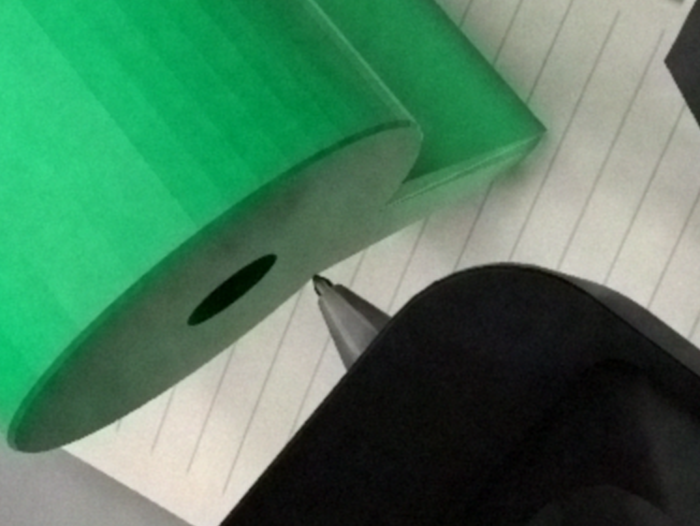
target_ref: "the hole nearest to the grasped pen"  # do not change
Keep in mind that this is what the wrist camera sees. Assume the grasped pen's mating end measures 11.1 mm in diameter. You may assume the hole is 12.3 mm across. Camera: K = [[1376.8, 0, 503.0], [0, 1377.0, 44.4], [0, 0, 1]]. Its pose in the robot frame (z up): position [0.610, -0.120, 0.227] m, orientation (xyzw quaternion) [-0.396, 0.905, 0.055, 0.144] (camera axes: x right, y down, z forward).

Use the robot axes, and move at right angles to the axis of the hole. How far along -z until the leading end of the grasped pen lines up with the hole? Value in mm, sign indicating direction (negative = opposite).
-4
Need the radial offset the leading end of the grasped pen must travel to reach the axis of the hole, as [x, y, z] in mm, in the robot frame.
[0.0, 7.1, 3.5]
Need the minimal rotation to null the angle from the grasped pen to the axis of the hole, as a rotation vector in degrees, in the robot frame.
[0, -13, -7]
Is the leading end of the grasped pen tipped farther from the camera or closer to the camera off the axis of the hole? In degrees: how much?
15 degrees farther
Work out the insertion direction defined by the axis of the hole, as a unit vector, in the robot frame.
[1.00, 0.00, 0.00]
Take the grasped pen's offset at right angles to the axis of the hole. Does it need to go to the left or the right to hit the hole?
left
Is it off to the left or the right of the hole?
right
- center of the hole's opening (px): x=232, y=289
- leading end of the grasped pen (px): x=314, y=276
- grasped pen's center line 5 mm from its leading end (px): x=340, y=307
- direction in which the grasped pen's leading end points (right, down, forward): [-0.65, -0.62, 0.44]
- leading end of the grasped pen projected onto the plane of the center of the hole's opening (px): x=289, y=244
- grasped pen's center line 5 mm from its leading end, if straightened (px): x=341, y=310
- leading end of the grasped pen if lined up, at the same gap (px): x=257, y=322
